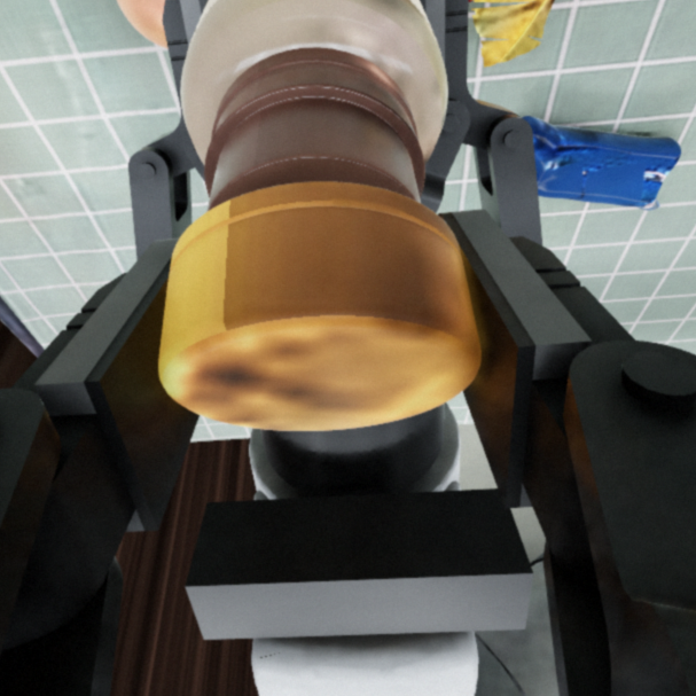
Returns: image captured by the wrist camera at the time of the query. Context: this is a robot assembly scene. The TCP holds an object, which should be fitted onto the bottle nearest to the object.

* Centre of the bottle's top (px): (315, 248)
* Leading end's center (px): (317, 276)
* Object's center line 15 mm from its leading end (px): (321, 379)
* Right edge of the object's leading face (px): (455, 271)
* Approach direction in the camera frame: [-0.02, -0.72, 0.69]
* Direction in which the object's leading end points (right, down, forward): [-0.05, -0.82, 0.56]
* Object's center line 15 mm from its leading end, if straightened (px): (318, 370)
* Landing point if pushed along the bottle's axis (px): (316, 238)
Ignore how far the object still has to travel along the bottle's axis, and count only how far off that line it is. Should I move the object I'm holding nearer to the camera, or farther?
I should move it farther.
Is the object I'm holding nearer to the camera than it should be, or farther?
It's nearer than it should be.
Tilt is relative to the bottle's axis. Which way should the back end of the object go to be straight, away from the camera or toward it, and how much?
Toward the camera, 9 degrees.
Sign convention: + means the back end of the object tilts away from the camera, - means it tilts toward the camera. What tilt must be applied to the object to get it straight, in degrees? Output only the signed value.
-9
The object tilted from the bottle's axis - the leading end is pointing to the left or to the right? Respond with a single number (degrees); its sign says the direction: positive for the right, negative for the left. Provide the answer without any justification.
-1
